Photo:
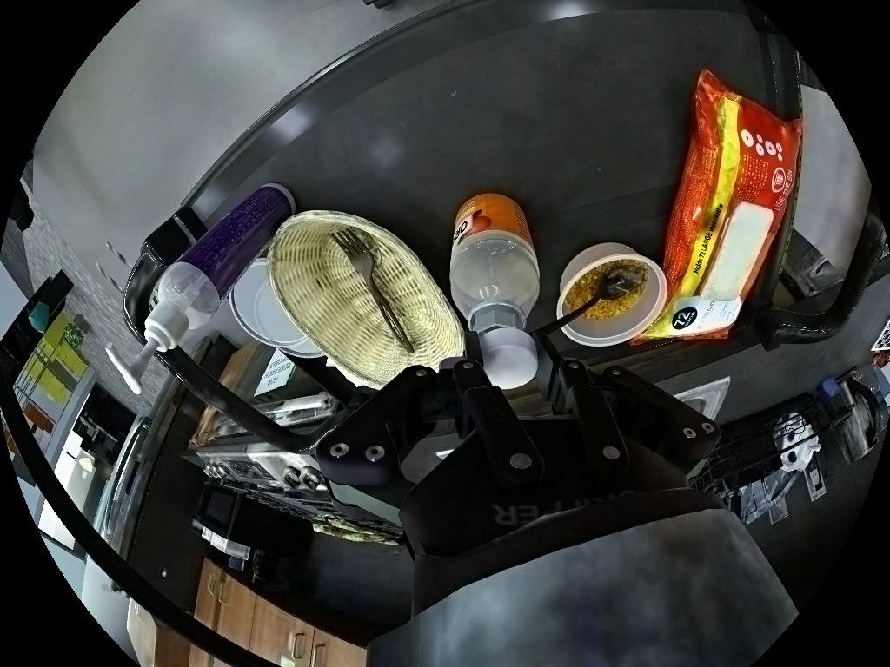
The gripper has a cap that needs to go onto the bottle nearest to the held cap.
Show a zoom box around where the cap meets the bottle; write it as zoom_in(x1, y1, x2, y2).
zoom_in(440, 280, 560, 400)
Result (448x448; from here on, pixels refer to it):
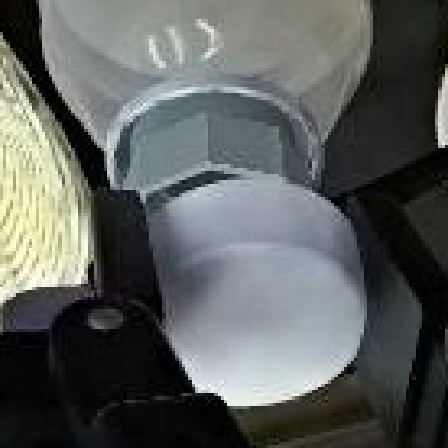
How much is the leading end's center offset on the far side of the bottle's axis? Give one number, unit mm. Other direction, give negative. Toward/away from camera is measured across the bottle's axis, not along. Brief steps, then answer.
Leading end at (243, 265), bottle at (218, 232)
Gap along the axis ≈ 3.2 mm
Pushed straight on, it lands at (242, 248)
Its miss has a component of 18.1 px away from the camera
Scale that way ≈ 4.46 px/mm
Offset = 18.1 / 4.46 = 4.1 mm
Answer: 4.1
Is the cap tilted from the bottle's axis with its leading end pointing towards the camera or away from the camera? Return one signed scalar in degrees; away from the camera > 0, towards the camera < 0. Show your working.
If it were straight, the cap would be seen about 50° from end-on
It's seen about 45° from end-on
Its tail end leans 50 - 45 = 5° towards the camera, so its leading end points away from the camera
Answer: 5
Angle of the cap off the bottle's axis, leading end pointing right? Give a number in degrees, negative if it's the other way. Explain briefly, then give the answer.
Leading end at (243, 265)
10 mm back along its center line: (248, 315)
If it were straight, that would be at (247, 319)
The difference has a component of 0.9 px right
At about 7.1 px/mm, that's 0.9 / 7.1 = 0.1 mm
Its tail end leans asin(0.1 / 10) = 1° that way, so its leading end points left
Answer: -1
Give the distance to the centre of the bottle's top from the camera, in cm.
17.0 cm
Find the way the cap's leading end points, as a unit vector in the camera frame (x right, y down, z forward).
[0.07, -0.66, 0.74]
